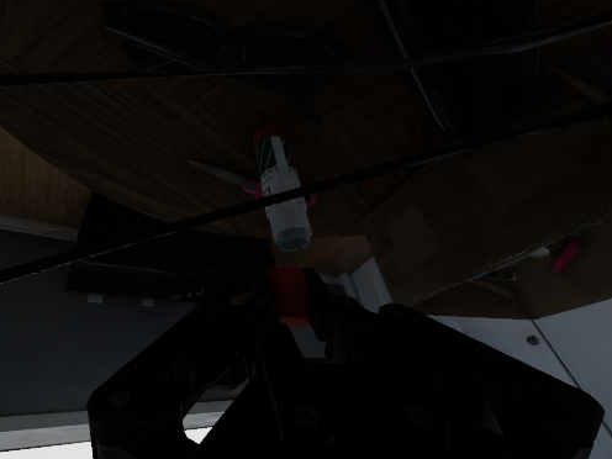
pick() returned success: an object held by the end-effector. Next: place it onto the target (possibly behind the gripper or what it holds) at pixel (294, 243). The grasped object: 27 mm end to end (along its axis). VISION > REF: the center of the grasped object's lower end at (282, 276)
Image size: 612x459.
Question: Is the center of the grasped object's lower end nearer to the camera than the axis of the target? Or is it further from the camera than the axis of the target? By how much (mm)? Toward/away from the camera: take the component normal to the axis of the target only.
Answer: 2 mm further
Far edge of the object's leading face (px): (284, 284)
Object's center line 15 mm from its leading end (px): (285, 301)
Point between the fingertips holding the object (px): (281, 283)
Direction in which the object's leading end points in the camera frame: [0.00, -0.81, 0.59]
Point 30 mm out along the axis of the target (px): (304, 291)
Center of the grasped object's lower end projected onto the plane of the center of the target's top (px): (277, 248)
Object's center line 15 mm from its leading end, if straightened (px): (287, 301)
